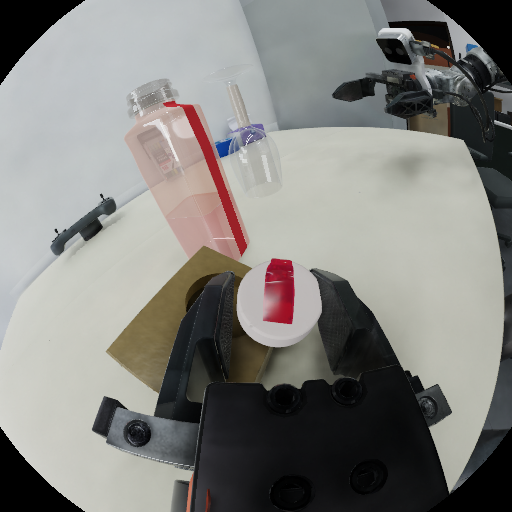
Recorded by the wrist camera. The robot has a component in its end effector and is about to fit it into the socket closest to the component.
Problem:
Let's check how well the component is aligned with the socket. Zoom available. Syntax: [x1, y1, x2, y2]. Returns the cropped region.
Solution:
[140, 190, 380, 430]
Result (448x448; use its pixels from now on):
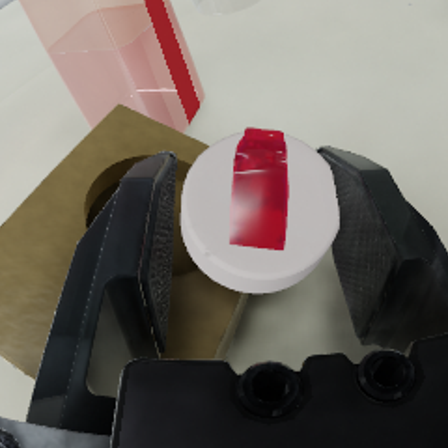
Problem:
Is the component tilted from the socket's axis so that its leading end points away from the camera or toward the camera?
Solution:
away
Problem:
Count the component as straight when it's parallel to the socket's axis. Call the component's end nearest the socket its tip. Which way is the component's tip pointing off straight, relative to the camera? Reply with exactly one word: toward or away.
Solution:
away
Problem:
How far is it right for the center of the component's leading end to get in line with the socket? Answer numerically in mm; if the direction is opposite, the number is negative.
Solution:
-26
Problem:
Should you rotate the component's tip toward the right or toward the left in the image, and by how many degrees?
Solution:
Toward the left, 7°
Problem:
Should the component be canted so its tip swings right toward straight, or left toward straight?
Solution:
Left
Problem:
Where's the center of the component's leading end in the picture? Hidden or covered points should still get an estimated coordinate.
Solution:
(257, 218)
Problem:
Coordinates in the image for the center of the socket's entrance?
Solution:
(158, 210)
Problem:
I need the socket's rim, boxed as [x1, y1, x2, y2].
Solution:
[84, 155, 229, 277]
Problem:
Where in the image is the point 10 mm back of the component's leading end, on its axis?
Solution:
(261, 204)
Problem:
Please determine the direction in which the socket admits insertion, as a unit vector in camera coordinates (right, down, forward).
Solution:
[-0.21, 0.71, 0.67]
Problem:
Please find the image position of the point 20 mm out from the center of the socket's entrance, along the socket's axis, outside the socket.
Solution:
(166, 165)
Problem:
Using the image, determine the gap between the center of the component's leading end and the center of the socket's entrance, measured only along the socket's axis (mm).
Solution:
10 mm
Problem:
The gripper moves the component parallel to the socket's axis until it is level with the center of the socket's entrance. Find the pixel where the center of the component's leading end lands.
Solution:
(247, 237)
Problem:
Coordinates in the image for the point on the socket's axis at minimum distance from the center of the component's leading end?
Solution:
(162, 189)
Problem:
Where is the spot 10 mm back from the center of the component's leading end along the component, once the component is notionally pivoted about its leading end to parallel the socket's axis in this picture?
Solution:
(269, 196)
